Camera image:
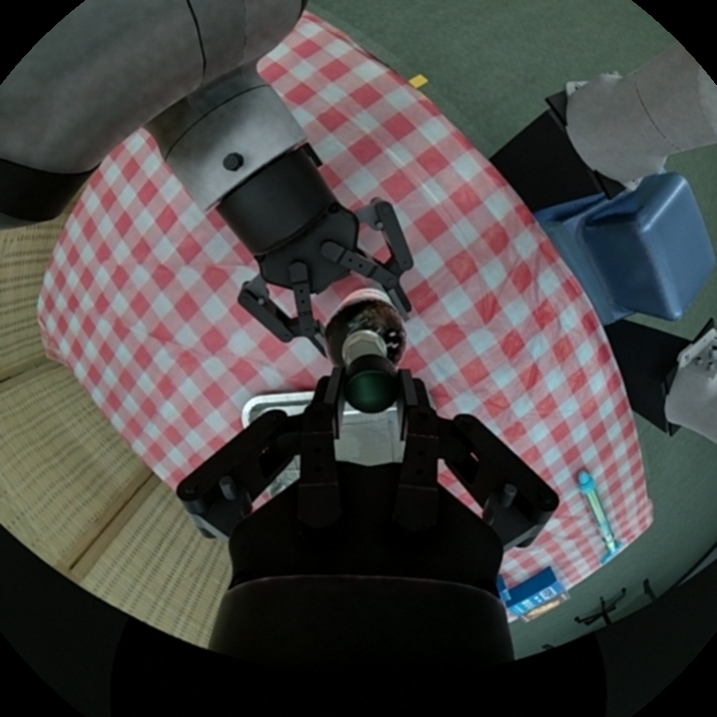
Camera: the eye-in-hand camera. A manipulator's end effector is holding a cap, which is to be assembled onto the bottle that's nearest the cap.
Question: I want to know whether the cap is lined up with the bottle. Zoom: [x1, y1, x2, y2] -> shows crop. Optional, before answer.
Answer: [310, 310, 420, 420]
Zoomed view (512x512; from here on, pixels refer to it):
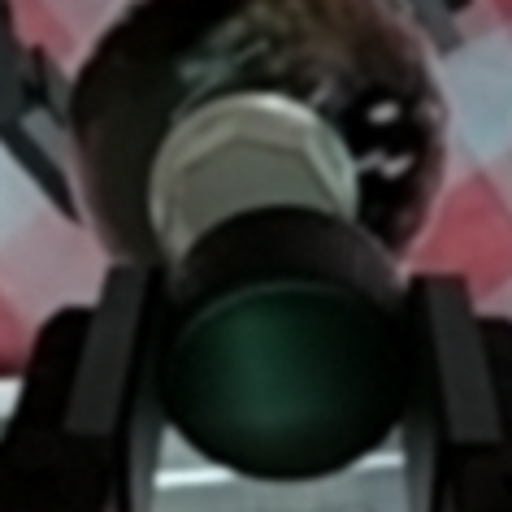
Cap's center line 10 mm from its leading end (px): (285, 353)
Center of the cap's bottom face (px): (286, 310)
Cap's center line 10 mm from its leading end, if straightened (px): (286, 338)
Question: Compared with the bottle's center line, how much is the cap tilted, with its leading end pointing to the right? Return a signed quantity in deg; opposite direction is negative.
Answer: 0
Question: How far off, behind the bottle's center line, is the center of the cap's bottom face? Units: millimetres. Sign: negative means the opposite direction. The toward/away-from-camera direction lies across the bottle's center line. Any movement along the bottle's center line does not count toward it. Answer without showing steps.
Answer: 7.5
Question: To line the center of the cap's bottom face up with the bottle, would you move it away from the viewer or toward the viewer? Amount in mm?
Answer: Toward, 7.5 mm
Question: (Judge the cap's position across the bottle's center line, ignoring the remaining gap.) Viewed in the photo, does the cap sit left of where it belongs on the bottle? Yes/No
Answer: No
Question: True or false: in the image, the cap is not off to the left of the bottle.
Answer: True
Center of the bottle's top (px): (251, 227)
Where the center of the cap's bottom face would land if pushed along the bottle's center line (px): (286, 283)
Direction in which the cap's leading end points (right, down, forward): [0.05, -0.46, 0.89]
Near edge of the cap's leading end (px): (290, 202)
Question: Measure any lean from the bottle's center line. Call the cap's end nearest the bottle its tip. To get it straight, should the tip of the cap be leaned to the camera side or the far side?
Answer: Lean it 11° to the far side.
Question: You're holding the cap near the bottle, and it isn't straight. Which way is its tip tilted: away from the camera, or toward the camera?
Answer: toward
